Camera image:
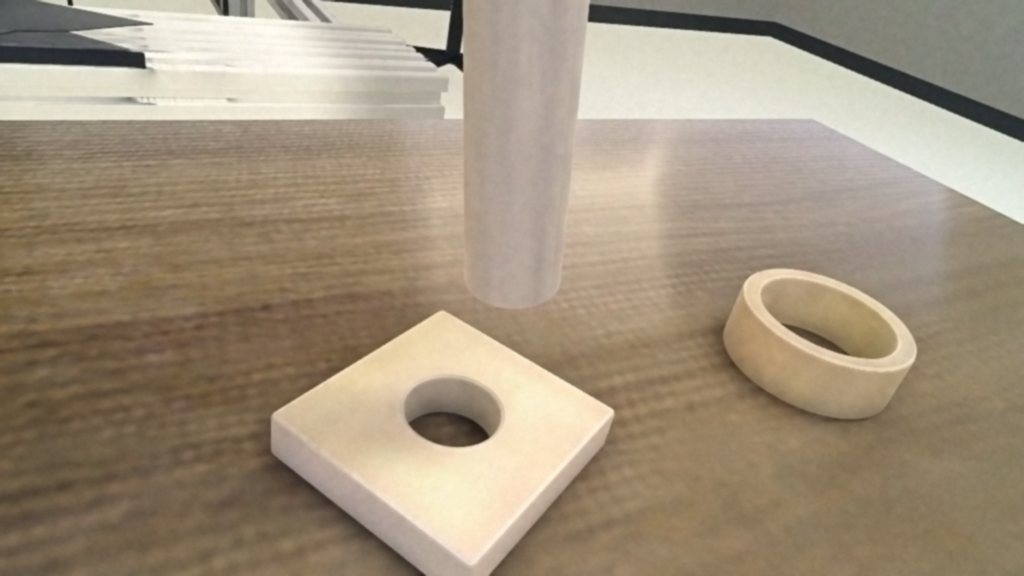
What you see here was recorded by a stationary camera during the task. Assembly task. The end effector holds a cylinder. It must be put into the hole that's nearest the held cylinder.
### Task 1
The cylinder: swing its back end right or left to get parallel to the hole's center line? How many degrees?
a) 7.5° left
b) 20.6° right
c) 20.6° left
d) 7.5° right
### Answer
d
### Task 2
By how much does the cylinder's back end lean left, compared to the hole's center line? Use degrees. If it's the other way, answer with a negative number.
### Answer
7.5
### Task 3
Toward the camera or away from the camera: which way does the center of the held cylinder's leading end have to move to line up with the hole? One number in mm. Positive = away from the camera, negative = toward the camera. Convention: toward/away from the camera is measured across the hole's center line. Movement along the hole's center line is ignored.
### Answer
0
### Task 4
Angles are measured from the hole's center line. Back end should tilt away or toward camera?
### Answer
away
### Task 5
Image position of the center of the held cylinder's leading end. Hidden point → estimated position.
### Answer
(512, 279)
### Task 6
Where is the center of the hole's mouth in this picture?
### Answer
(453, 409)
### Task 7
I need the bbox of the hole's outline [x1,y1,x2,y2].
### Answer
[404, 376, 500, 445]
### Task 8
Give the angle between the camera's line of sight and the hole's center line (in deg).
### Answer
47.0°
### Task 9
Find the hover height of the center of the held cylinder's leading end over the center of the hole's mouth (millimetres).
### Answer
29 mm
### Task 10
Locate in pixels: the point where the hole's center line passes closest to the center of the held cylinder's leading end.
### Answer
(478, 272)
